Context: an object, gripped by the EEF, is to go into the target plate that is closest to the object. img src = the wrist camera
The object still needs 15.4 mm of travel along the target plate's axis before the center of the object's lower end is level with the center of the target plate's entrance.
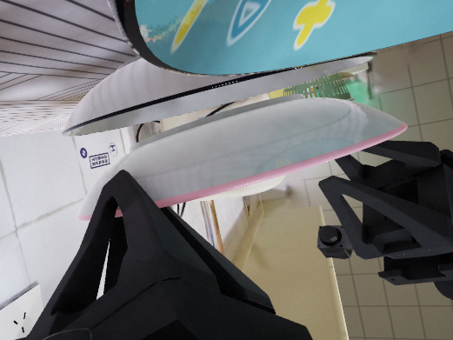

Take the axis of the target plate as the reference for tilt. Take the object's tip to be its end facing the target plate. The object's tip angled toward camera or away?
away

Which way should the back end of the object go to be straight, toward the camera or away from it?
Away from the camera, by 6°.

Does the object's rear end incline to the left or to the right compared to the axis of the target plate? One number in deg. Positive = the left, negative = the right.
-4

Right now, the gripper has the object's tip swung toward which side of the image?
Left

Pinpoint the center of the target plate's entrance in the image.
(209, 102)

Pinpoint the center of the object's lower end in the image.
(212, 124)

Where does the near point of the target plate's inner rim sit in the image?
(206, 89)

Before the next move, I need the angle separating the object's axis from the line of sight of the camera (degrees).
85

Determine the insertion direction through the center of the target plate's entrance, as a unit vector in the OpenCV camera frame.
[-0.23, -0.97, -0.07]

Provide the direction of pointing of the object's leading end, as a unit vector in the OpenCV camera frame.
[-0.28, -0.96, 0.04]

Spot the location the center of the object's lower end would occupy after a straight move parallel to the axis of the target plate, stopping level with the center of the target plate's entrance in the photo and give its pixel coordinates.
(207, 101)

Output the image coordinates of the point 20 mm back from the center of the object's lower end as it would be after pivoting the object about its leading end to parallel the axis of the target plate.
(219, 154)

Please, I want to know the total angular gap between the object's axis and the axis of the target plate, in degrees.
7
